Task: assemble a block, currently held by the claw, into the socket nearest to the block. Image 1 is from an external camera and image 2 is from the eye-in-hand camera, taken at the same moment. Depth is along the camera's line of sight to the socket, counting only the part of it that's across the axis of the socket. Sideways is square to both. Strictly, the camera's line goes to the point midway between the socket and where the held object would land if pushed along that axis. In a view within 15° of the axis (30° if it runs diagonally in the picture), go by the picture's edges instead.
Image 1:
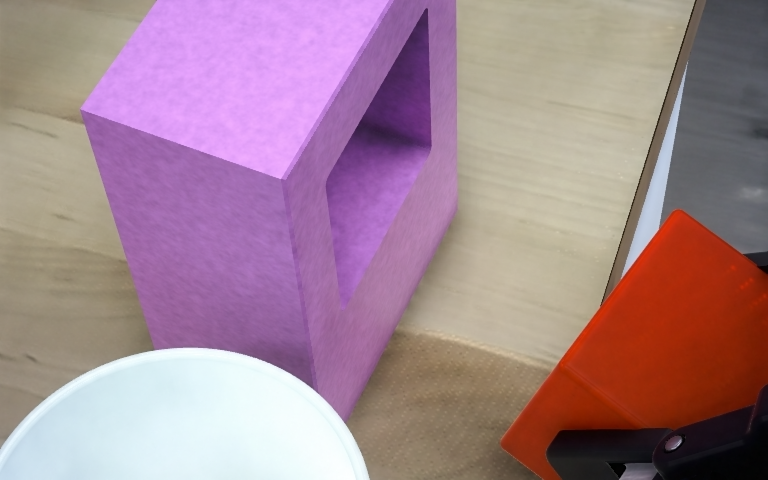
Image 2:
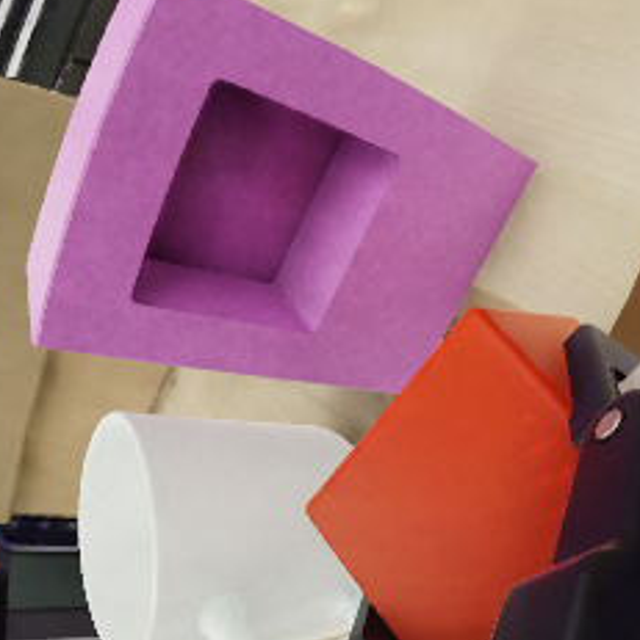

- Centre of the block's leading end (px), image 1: (582, 328)
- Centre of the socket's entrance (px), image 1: (383, 163)
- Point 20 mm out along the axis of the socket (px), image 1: (461, 190)
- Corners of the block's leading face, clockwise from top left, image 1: (675, 202), (605, 300), (495, 446), (555, 361)
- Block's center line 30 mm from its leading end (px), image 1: (688, 405)
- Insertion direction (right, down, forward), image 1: [-0.91, -0.32, 0.27]
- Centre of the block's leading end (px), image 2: (448, 402)
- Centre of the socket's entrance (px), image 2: (269, 223)
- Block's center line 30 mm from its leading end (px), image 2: (546, 514)
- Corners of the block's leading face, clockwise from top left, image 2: (467, 298), (572, 313), (437, 462), (297, 506)
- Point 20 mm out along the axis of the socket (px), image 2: (303, 257)
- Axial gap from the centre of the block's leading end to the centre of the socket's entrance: 55.1 mm
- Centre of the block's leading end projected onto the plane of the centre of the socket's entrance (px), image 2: (326, 280)
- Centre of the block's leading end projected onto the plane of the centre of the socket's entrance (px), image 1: (369, 252)
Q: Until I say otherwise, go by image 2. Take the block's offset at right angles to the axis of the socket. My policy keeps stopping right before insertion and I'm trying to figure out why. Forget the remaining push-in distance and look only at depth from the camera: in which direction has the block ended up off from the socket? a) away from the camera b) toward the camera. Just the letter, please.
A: a
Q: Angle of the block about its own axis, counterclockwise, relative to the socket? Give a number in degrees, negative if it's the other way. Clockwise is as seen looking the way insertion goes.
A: -1
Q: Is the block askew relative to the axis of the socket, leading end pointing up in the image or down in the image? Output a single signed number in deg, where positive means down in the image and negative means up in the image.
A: -4
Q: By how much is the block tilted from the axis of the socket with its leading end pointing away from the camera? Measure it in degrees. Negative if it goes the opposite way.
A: -18
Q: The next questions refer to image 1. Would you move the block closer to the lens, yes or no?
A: Yes
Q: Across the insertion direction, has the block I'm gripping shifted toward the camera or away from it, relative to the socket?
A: It has shifted away from the camera.
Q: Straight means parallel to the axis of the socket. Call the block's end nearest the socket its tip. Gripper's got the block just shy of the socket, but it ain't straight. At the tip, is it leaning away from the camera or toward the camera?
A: Toward
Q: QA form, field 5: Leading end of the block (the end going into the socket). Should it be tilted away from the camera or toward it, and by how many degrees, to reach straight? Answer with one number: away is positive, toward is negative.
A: 7°
